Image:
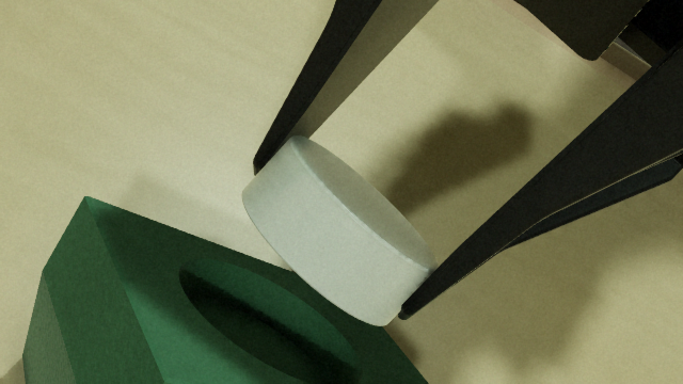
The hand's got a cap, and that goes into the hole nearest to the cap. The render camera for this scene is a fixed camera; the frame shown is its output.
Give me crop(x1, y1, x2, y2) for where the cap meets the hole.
crop(80, 34, 430, 384)
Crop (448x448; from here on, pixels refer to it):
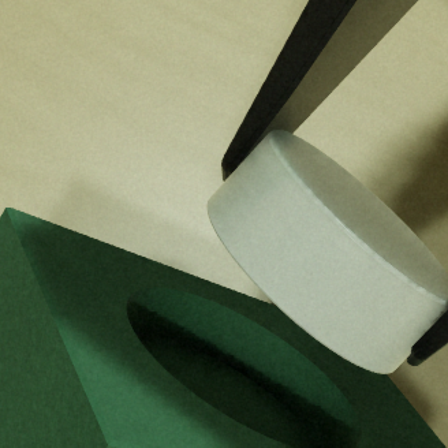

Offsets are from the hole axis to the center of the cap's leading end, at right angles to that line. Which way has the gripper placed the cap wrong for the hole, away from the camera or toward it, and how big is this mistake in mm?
Away from the camera, 9 mm.

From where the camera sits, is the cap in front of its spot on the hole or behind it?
behind

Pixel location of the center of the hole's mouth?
(246, 366)

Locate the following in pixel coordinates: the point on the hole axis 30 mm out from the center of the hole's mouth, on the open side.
(339, 220)

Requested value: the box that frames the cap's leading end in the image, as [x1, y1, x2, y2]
[205, 196, 395, 374]

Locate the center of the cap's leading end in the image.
(302, 282)

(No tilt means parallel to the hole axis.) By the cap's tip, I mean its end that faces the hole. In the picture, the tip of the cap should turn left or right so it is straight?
right

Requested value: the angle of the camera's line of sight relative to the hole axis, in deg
70

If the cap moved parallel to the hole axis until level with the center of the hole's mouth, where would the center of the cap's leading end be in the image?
(258, 352)

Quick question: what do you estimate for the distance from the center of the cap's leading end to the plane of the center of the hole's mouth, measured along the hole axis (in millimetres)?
15

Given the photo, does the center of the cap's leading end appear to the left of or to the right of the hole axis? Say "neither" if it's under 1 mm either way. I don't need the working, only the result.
neither

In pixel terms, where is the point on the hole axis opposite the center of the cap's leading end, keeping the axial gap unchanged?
(293, 293)

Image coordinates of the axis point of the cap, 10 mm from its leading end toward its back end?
(340, 242)

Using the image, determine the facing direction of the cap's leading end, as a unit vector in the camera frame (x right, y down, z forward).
[-0.66, 0.73, 0.18]
